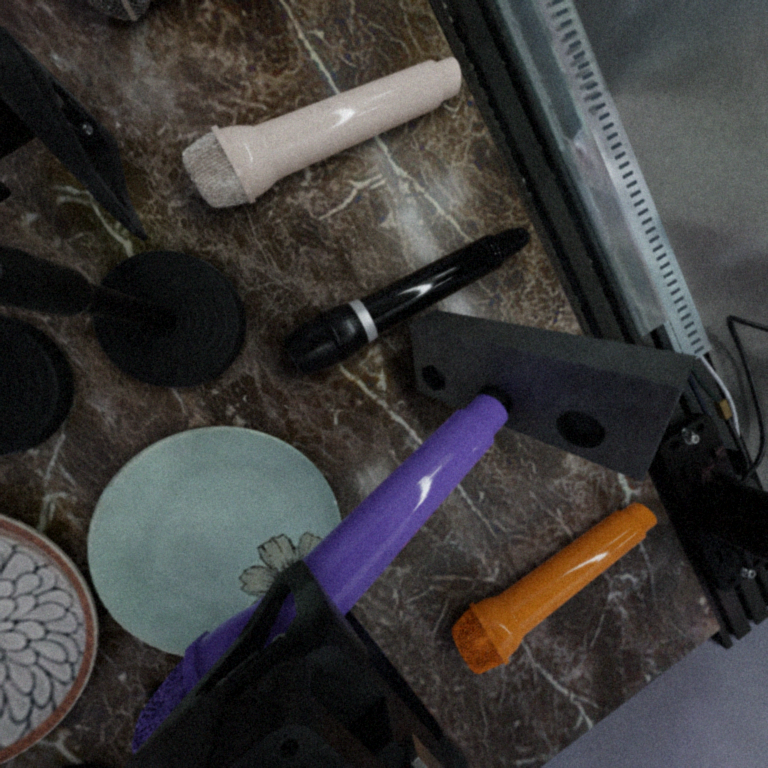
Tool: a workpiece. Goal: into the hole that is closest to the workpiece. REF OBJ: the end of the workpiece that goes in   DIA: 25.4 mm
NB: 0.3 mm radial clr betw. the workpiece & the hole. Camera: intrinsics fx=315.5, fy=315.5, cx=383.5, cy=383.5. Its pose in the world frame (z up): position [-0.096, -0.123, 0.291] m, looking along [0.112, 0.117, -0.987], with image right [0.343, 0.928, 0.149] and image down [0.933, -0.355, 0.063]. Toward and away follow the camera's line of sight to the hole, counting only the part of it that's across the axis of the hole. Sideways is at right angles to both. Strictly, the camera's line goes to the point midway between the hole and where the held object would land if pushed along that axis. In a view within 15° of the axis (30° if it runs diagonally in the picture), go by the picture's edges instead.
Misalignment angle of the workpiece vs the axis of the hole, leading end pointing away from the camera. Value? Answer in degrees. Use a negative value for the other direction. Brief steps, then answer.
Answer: Leading end at [492, 408]
50 mm back along its center line: [445, 457]
If it were straight, that would be at [449, 451]
The difference has a component of 8.9 px away from the camera
At about 0.88 px/mm, that's 8.9 / 0.88 = 10.1 mm
Its tail end leans asin(10.1 / 50) = 12° that way, so its leading end points towards the camera
Answer: -12
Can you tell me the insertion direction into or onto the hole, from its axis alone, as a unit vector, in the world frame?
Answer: [-0.14, 0.88, -0.45]
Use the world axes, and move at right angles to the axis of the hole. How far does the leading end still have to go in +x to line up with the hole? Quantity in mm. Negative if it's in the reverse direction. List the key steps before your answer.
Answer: Move down in the image ≈ -2.7 mm, along [0.84, 0.35, 0.42]
Move away from the camera ≈ 0.2 mm, along [0.53, -0.32, -0.79]
x: -2.7 × 0.84 + 0.2 × 0.53 = -2.2 mm
Answer: -2.2
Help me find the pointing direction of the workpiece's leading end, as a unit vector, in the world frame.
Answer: [-0.27, 0.92, -0.29]
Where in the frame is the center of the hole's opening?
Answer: [494, 399]
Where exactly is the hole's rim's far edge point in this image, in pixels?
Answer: [485, 408]
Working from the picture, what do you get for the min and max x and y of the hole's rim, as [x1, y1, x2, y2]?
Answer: [478, 383, 512, 415]
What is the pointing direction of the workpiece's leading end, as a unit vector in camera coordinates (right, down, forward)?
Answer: [0.72, -0.59, 0.37]
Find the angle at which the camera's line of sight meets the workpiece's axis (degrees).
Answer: 58°
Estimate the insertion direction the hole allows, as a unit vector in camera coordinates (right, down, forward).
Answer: [0.70, -0.48, 0.53]
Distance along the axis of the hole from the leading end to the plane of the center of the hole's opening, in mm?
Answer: 8.0 mm
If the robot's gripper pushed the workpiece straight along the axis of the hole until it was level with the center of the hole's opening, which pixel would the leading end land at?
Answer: [497, 402]
